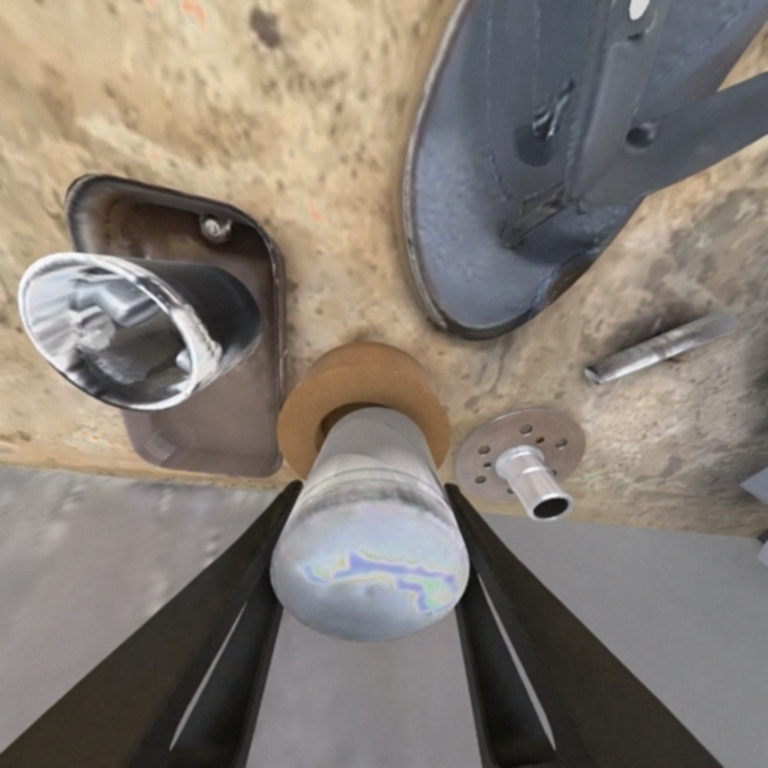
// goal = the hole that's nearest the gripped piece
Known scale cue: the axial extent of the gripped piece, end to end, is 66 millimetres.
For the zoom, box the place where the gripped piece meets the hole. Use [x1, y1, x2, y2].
[270, 330, 620, 680]
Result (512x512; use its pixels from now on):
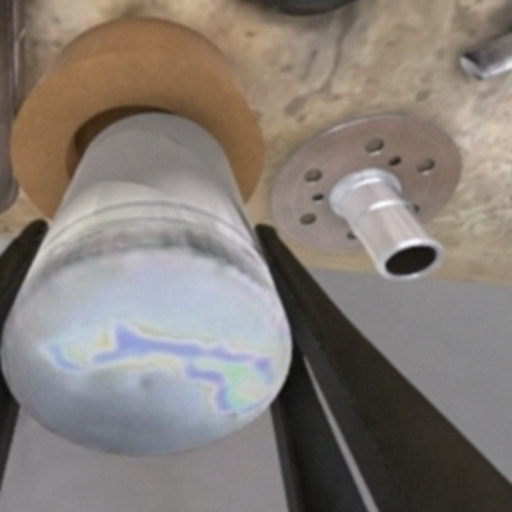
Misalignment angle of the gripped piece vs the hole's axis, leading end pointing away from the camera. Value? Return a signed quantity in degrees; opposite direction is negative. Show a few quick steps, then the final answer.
If it were straight, the gripped piece would be seen about 45° from end-on
It's seen about 35° from end-on
Its tail end leans 45 - 35 = 10° towards the camera, so its leading end points away from the camera
Answer: 10
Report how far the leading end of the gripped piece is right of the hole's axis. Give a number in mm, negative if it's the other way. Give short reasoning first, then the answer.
Leading end at (154, 185), hole at (138, 168)
Gap along the axis ≈ 9.6 mm
Pushed straight in, it lands at (155, 167)
Its miss has a component of 16.7 px right
Scale that way ≈ 2.49 px/mm
Offset = 16.7 / 2.49 = 6.7 mm
Answer: 6.7
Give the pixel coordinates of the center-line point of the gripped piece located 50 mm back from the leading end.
(152, 313)
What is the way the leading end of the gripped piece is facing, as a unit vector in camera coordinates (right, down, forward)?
[-0.02, -0.30, 0.95]
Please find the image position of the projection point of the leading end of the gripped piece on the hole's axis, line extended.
(137, 186)
